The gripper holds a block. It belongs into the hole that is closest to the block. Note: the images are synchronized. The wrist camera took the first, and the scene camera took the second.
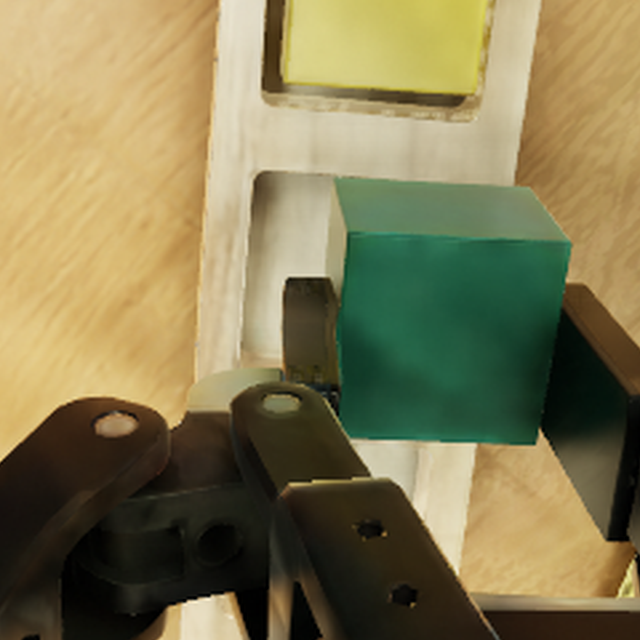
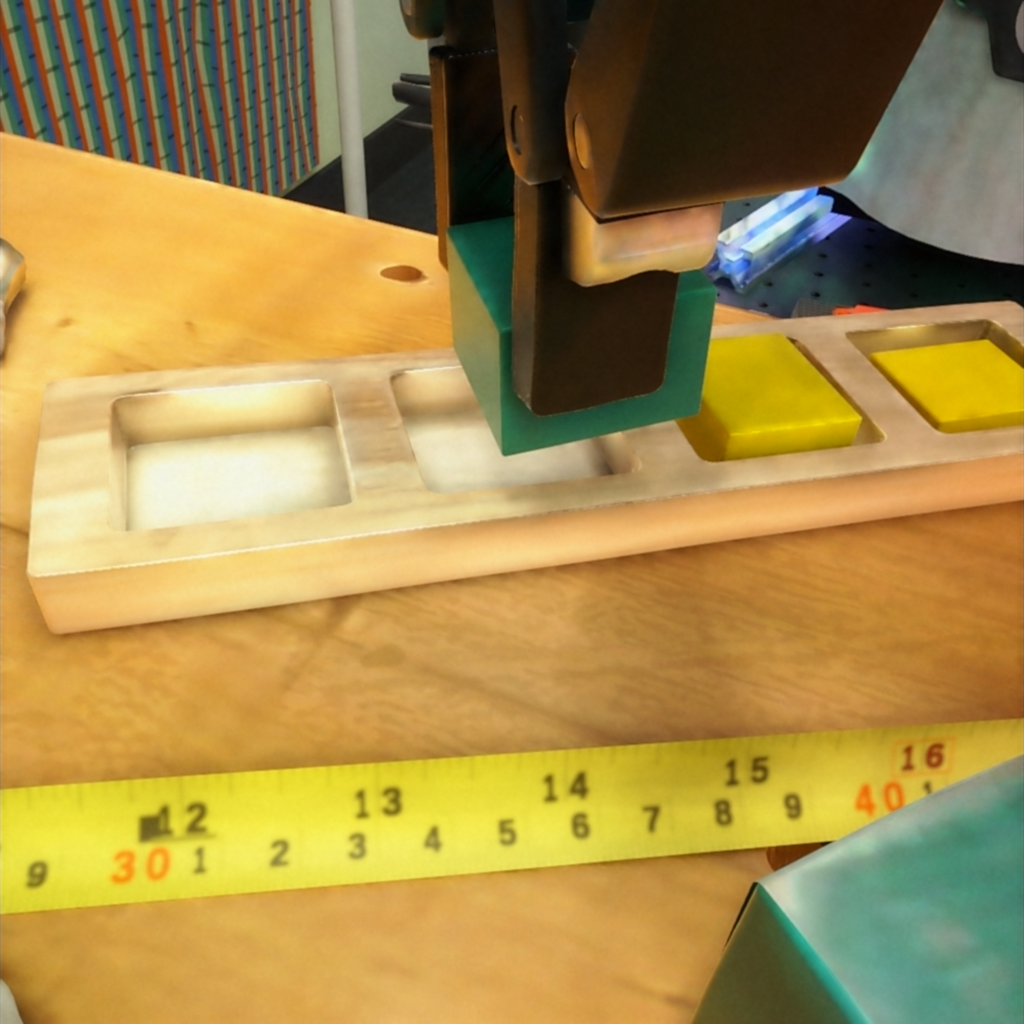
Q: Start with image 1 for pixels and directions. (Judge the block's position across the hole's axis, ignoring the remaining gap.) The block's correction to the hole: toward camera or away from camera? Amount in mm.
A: Away from camera, 2.4 mm.

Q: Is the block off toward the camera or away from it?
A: toward

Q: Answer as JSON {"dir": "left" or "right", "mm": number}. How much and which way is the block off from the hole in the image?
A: {"dir": "right", "mm": 11.8}

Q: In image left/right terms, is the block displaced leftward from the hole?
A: No

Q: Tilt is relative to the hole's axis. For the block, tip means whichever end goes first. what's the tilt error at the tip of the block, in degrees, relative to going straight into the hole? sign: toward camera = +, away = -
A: +7°

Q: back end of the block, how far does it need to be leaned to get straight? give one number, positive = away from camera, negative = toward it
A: -7°
